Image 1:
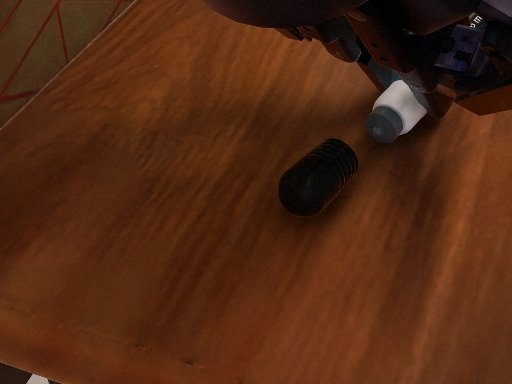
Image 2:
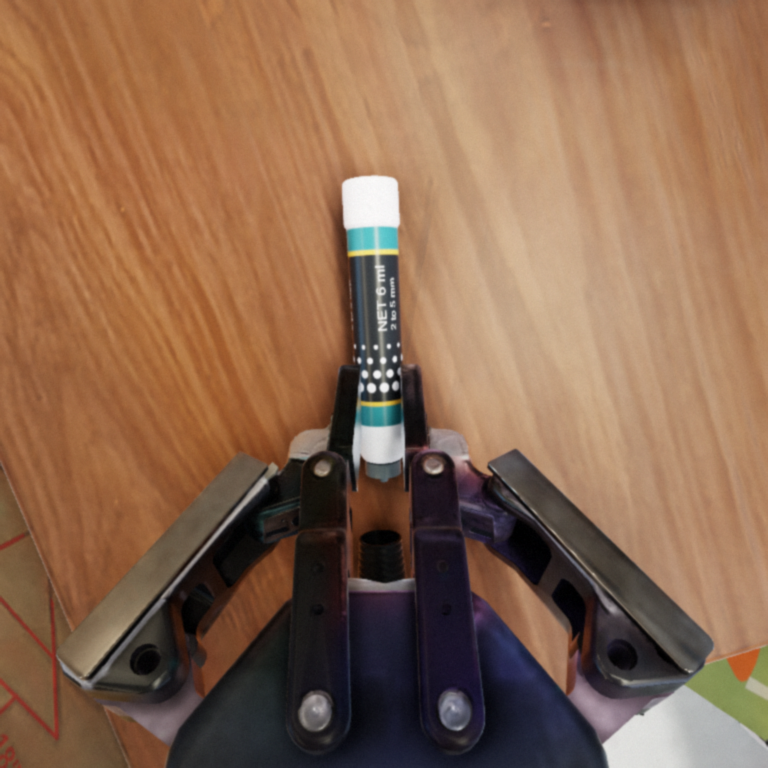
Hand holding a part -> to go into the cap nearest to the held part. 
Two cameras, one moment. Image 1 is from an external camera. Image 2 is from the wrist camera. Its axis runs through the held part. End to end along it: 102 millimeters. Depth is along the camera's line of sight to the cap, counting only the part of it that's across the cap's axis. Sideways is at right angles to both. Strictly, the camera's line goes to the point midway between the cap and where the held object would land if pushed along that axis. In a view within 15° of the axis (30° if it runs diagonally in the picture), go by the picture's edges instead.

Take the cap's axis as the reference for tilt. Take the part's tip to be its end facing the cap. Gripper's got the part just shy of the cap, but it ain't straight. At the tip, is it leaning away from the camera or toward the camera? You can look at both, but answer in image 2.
Away
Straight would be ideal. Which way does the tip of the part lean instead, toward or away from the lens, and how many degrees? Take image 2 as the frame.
Away from the lens, 5.6°
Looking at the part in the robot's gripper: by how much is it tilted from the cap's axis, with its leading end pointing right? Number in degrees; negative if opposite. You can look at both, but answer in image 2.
-0.2
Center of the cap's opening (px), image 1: [338, 158]
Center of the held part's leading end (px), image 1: [375, 134]
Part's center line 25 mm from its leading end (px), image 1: [410, 96]
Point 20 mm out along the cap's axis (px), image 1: [369, 129]
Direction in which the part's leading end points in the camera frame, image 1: [-0.61, 0.60, -0.53]
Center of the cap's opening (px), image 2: [380, 537]
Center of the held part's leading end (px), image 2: [384, 482]
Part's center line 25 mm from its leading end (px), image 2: [380, 414]
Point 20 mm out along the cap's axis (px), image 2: [377, 483]
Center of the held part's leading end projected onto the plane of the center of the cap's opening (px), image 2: [386, 536]
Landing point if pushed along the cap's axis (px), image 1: [344, 162]
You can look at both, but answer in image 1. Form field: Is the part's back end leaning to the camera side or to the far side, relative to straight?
The back end leans 5.0° to the camera side.
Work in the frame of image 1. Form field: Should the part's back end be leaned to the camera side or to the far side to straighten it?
The back end should be leaned 5.0° to the far side.
